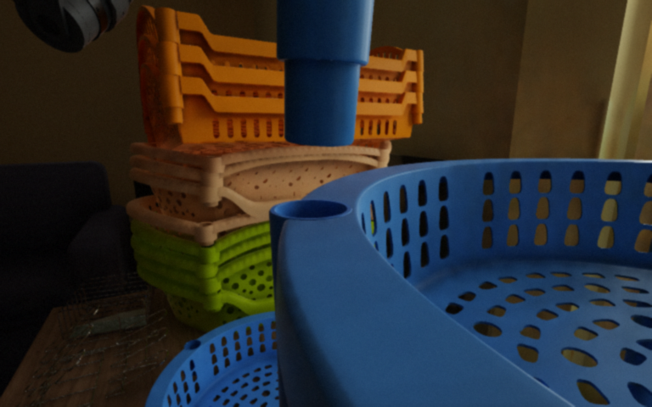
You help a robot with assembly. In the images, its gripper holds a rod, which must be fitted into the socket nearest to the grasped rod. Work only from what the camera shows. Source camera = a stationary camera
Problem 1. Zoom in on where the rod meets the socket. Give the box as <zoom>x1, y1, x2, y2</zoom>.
<zoom>150, 0, 480, 330</zoom>
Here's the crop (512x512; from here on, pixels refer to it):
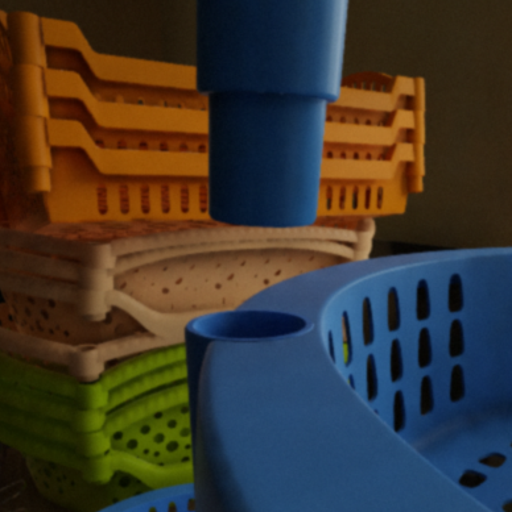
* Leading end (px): x=262, y=219
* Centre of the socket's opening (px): x=249, y=323
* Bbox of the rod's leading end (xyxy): [208, 211, 315, 228]
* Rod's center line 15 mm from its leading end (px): x=266, y=119
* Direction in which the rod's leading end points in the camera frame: [-0.05, 0.95, 0.31]
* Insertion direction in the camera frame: [0.00, 0.97, 0.23]
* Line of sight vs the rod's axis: 82.0 degrees
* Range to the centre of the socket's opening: 9.3 cm
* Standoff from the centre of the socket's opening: 1.8 cm
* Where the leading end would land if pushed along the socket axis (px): x=263, y=330
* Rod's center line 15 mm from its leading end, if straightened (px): x=261, y=120
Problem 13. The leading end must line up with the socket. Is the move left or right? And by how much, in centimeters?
0.2 cm left
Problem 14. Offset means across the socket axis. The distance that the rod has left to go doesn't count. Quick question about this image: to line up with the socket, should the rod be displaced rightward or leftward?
It should be displaced leftward.
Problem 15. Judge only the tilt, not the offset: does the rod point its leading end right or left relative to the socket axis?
Left
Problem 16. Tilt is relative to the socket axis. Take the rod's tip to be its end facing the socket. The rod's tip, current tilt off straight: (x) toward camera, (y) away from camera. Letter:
y
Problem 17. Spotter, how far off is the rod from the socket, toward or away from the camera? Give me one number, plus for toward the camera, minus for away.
+5 mm
